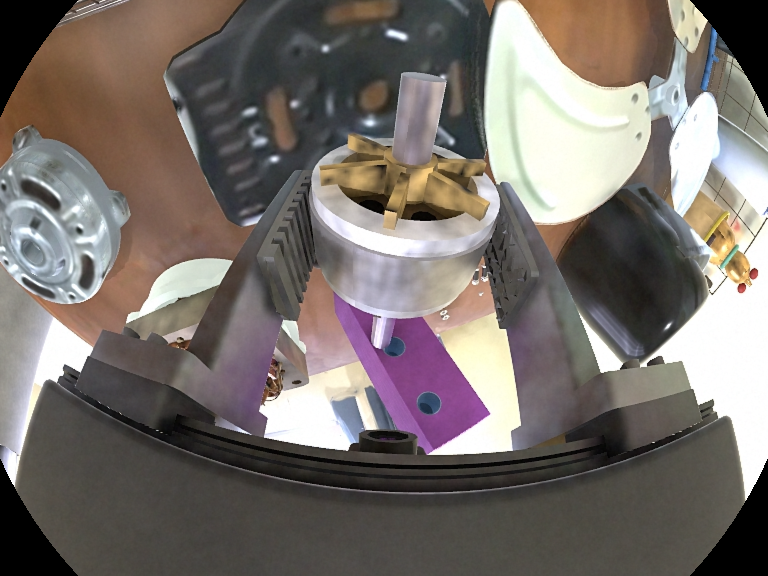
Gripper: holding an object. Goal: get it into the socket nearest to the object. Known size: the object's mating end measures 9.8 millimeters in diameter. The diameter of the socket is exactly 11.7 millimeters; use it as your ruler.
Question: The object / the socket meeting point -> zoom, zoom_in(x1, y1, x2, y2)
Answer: zoom_in(330, 270, 430, 370)
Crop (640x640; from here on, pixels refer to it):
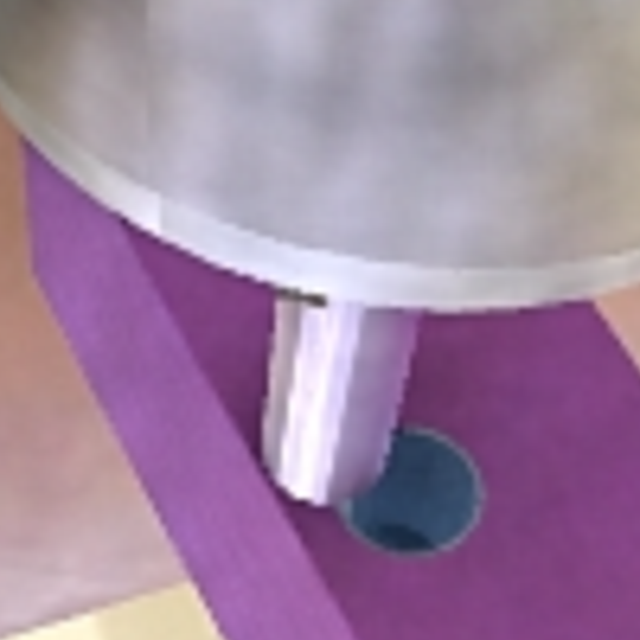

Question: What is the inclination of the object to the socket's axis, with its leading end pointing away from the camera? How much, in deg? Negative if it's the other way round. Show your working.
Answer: If it were straight, the object would be seen about 31° from end-on
It's seen about 27° from end-on
Its rear end leans 31 - 27 = 4° towards the camera, so its leading end points away from the camera
So: 4

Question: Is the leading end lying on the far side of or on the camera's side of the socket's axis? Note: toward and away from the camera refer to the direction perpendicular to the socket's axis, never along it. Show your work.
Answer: Leading end at (325, 447), socket at (408, 490)
Gap along the axis ≈ 9.2 mm
Pushed straight in, it lands at (316, 503)
Its miss has a component of 30.1 px towards the camera
Scale that way ≈ 10.24 px/mm
Offset = 30.1 / 10.24 = 2.9 mm
So: camera's side

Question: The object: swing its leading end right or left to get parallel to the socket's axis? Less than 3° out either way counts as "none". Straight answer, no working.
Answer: none

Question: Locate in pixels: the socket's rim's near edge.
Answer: (397, 551)

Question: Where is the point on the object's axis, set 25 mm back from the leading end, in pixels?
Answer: (353, 282)

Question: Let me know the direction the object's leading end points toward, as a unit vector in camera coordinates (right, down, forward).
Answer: [-0.09, 0.60, 0.79]

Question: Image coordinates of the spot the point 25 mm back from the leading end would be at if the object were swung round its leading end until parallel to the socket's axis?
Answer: (353, 262)

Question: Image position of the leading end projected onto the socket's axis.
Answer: (421, 434)
